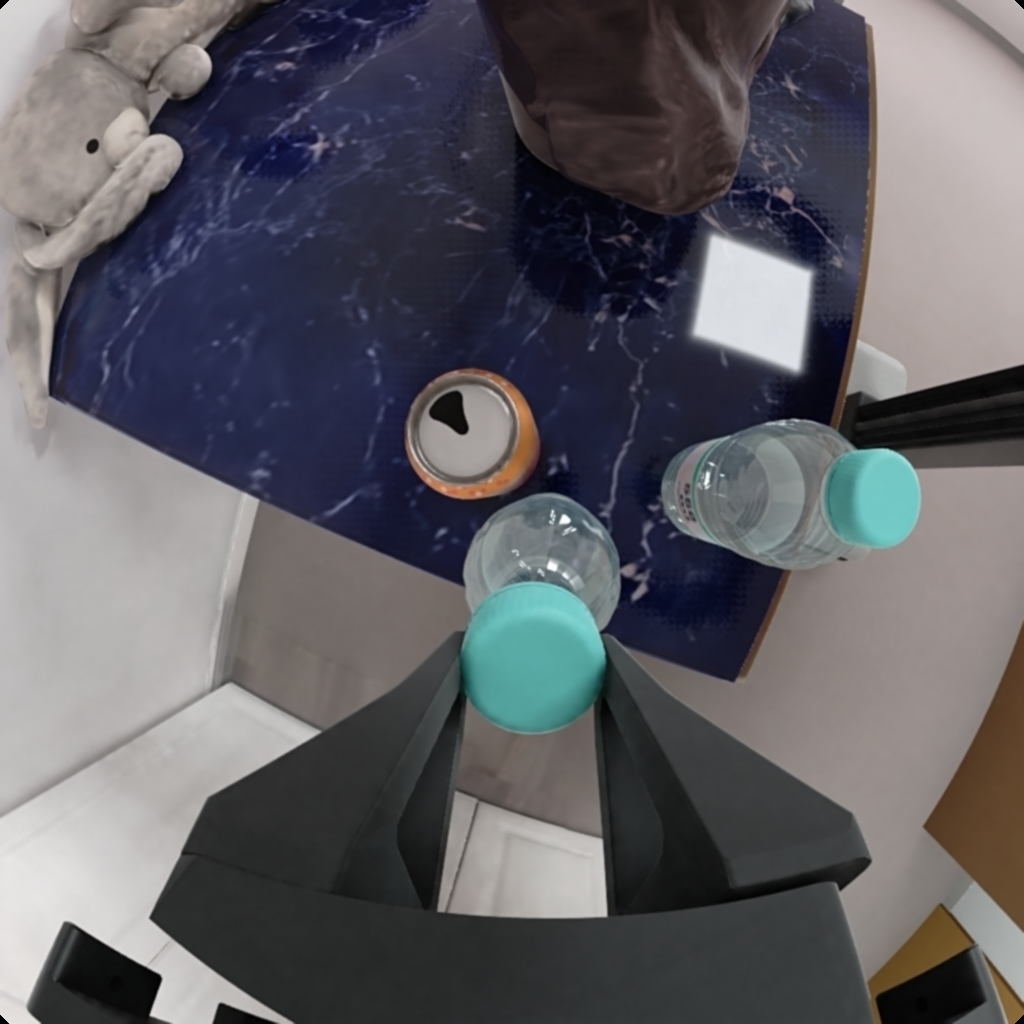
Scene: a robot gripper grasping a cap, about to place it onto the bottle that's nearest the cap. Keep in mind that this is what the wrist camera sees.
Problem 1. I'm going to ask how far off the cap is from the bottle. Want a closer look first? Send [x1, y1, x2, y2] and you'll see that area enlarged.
[390, 480, 650, 740]
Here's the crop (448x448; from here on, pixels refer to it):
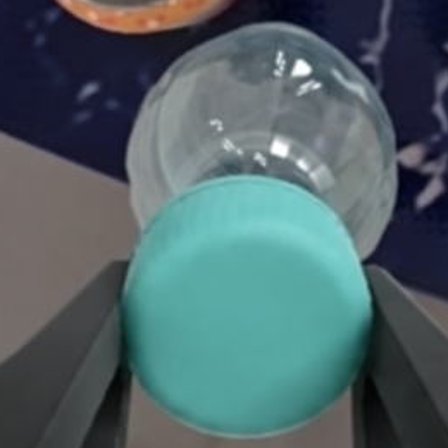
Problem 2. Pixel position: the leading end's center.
(244, 285)
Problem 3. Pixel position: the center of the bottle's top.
(253, 220)
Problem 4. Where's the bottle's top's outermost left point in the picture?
(163, 218)
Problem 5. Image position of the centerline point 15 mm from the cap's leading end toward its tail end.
(246, 332)
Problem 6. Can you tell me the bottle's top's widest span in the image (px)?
181 px
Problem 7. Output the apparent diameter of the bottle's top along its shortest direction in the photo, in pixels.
172 px
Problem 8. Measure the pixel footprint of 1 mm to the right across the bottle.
5.6
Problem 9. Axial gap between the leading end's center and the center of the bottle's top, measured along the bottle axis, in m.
Hard to tell from nearly end-on: probably 0.029 to 0.045 m. A side view would settle it.
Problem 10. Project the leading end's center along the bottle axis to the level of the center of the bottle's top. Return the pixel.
(254, 220)
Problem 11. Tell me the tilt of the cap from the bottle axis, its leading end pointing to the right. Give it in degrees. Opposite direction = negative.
-4
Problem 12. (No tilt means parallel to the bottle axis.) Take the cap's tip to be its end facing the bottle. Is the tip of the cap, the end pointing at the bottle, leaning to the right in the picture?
No
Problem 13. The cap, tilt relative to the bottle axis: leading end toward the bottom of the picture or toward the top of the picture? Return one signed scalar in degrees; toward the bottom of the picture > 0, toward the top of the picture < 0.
-4
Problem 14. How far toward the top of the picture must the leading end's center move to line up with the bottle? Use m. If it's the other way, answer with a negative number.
0.000
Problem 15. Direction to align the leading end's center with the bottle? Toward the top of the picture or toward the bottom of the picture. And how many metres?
0.000 m
